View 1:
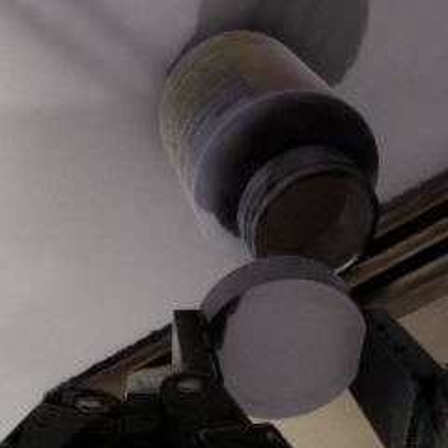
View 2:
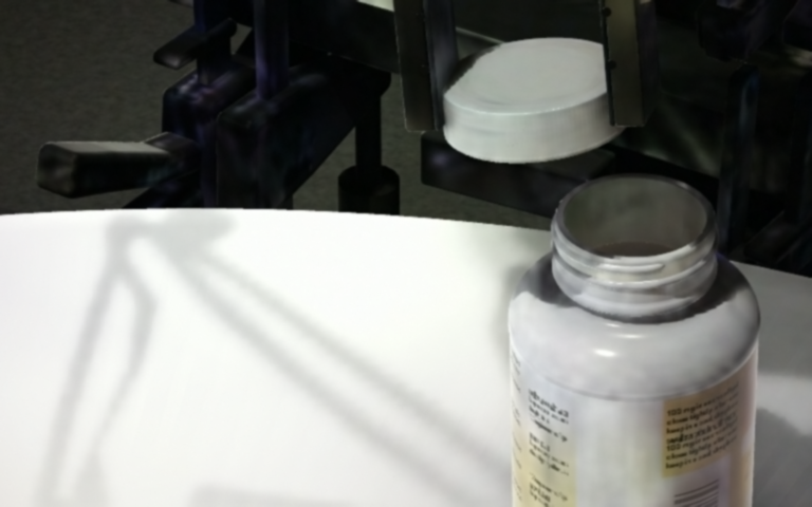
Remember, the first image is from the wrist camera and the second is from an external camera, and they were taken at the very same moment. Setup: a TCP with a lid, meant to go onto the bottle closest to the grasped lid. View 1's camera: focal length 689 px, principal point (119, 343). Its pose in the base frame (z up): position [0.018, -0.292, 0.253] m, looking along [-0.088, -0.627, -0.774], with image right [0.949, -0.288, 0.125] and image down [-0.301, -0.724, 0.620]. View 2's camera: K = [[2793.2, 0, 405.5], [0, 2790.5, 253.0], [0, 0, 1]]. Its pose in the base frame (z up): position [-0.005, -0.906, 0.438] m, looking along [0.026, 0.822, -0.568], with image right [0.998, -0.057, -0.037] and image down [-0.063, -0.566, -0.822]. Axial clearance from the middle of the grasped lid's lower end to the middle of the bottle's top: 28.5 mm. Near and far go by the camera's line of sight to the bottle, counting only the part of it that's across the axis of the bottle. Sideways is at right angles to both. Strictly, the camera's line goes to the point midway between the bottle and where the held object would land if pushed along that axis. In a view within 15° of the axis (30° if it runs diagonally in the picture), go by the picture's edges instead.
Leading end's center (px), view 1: (273, 329)
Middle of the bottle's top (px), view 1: (316, 229)
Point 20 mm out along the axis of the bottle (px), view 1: (344, 269)
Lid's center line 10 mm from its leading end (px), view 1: (282, 351)
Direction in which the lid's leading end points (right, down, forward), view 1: [-0.01, -0.53, 0.85]
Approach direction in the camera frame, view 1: [-0.13, -0.62, 0.77]
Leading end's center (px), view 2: (537, 122)
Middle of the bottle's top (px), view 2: (635, 216)
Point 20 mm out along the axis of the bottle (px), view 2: (636, 138)
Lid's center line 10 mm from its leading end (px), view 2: (533, 79)
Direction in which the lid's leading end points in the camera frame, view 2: [0.12, 0.89, 0.45]
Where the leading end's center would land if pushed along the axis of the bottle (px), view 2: (539, 233)
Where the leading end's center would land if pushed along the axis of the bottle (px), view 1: (243, 267)
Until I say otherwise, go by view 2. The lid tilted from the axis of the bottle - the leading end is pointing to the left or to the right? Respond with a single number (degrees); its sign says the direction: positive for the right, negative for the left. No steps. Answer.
+5
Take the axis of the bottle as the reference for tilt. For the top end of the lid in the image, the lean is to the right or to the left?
left
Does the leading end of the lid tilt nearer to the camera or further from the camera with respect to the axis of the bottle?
Nearer
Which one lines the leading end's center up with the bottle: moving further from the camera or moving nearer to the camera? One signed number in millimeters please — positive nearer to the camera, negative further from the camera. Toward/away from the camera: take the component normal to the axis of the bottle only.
-6.8
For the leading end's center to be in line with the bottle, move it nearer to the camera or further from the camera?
Further
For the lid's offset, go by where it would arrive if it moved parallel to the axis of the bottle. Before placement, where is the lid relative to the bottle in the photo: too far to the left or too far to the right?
It's too far to the left.
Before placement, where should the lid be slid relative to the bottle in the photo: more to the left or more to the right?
It should be slid more to the right.
